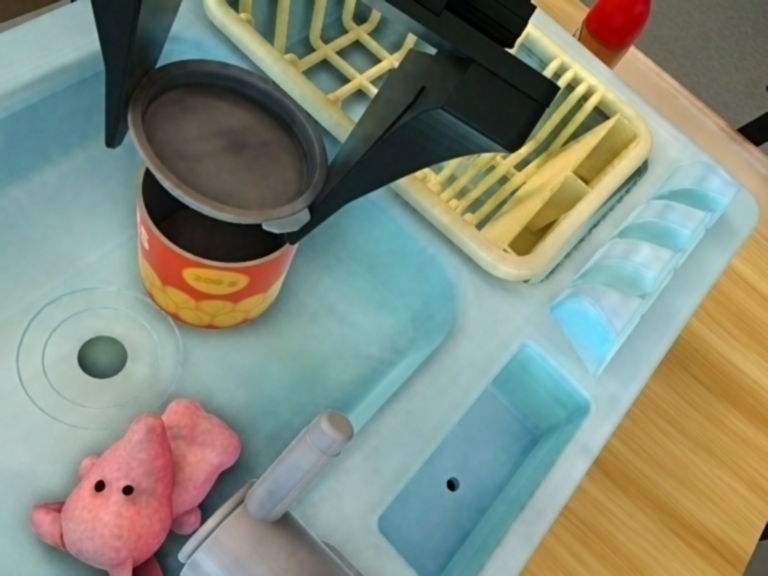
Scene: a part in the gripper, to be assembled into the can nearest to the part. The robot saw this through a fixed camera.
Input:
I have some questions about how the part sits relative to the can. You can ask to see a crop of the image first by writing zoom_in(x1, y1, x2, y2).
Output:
zoom_in(50, 60, 350, 360)
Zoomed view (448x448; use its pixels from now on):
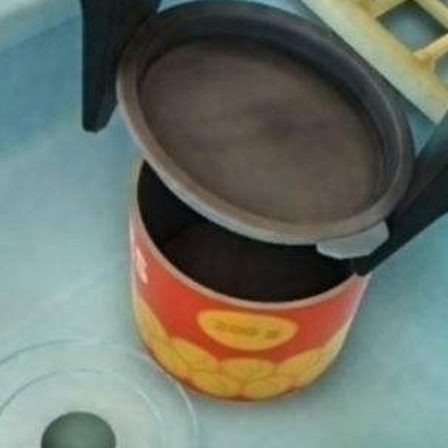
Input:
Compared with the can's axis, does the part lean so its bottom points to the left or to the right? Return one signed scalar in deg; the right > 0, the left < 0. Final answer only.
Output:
-10
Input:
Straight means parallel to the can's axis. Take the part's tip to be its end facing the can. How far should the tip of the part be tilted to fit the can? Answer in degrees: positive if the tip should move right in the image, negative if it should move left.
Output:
+10°
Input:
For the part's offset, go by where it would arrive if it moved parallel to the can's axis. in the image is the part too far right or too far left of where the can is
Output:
too far left
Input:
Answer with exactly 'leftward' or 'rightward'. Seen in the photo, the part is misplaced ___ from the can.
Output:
leftward
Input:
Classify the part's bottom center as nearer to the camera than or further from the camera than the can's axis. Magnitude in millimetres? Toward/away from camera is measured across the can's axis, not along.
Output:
Nearer, 1.9 mm
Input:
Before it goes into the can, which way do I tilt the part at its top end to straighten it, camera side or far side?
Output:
Camera side
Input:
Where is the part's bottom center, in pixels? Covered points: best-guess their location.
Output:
(264, 136)
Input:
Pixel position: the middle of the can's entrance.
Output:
(264, 198)
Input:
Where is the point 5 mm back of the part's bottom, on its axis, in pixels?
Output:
(271, 122)
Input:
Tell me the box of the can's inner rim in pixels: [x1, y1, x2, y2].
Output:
[137, 103, 380, 303]
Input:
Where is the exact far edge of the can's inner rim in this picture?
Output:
(281, 107)
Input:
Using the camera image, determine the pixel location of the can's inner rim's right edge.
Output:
(381, 223)
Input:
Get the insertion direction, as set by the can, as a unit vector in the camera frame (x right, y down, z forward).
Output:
[-0.30, 0.46, 0.84]
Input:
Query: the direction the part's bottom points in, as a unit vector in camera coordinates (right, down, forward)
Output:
[-0.46, 0.49, 0.73]
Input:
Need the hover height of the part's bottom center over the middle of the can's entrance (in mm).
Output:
25.8 mm
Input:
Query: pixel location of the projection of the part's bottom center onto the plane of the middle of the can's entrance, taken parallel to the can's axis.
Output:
(252, 202)
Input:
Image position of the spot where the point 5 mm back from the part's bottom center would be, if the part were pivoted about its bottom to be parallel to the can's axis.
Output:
(267, 122)
